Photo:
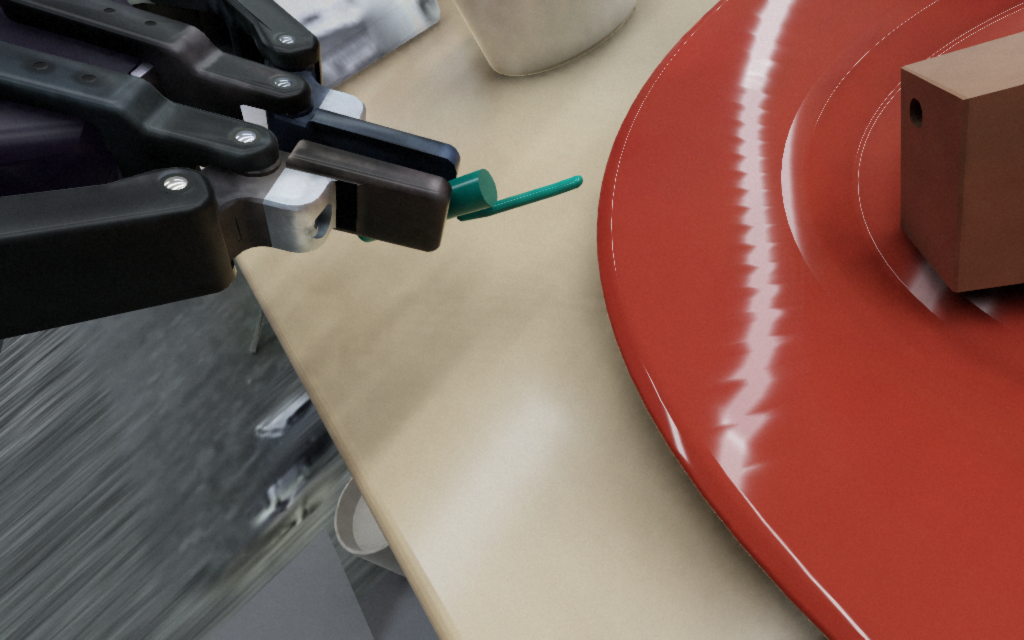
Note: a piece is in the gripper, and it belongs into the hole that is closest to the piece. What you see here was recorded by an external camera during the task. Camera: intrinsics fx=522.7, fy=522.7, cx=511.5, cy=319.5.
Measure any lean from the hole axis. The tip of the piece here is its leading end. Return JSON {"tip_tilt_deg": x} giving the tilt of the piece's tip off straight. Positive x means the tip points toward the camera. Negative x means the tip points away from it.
{"tip_tilt_deg": 2}

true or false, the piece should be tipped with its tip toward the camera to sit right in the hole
false

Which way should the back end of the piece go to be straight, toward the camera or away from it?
Toward the camera, by 2°.

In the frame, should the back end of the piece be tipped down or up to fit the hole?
up

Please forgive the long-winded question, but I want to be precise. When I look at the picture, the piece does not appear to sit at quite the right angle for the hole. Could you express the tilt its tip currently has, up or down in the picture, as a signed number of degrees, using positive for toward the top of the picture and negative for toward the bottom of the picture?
+2°

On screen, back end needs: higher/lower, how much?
Higher, 2°

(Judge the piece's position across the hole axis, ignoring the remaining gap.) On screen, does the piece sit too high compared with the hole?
Yes

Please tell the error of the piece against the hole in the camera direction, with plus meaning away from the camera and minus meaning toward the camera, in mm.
-2 mm
